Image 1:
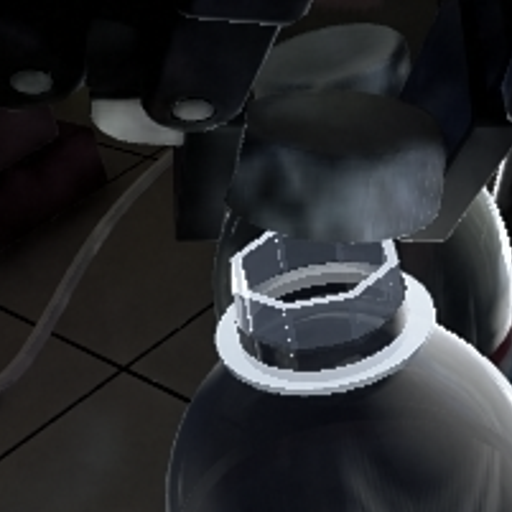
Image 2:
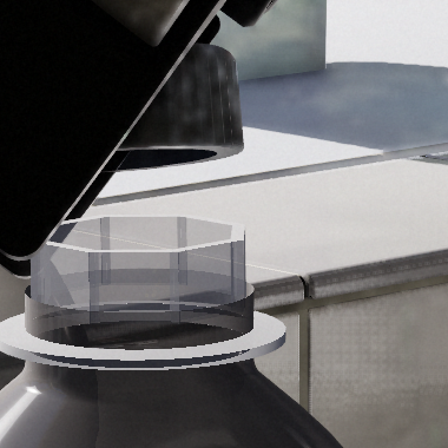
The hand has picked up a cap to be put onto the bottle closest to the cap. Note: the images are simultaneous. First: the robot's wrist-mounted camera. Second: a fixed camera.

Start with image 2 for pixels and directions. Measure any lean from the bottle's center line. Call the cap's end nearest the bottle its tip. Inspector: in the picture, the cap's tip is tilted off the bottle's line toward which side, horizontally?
Right
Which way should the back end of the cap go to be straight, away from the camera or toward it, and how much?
Toward the camera, 14 degrees.
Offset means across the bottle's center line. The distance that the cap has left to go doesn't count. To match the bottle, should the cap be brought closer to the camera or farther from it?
Closer
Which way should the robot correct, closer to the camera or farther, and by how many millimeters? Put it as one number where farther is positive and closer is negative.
-3.9 mm
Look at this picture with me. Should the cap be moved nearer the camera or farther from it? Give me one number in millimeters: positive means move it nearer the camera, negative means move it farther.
+3.9 mm
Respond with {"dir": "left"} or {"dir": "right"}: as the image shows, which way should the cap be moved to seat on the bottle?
{"dir": "right"}
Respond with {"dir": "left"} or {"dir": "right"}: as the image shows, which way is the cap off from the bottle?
{"dir": "left"}
